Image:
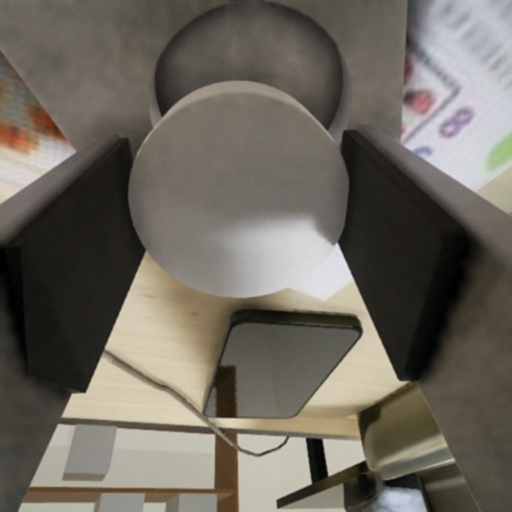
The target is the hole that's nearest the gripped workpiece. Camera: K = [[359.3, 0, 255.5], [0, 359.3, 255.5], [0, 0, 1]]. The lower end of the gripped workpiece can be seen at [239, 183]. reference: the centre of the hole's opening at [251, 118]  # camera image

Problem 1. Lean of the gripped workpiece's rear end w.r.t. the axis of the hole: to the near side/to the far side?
near side
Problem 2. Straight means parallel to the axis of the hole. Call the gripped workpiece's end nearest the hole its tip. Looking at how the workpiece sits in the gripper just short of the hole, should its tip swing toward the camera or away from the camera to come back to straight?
Its tip should swing 17° toward the camera.
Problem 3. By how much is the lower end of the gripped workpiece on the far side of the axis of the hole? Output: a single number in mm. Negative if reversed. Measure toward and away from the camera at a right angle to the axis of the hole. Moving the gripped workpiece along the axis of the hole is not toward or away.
13.5
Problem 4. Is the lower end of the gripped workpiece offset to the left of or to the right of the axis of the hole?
left
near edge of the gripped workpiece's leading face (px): [232, 80]
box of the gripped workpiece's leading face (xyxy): [145, 80, 331, 260]
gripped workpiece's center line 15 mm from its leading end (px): [240, 204]
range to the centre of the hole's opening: 10.5 cm
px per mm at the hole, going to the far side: 3.4
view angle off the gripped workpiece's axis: 20°
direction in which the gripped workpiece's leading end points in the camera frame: [-0.05, -0.53, 0.85]
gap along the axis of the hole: 10.4 mm
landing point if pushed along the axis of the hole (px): [239, 161]
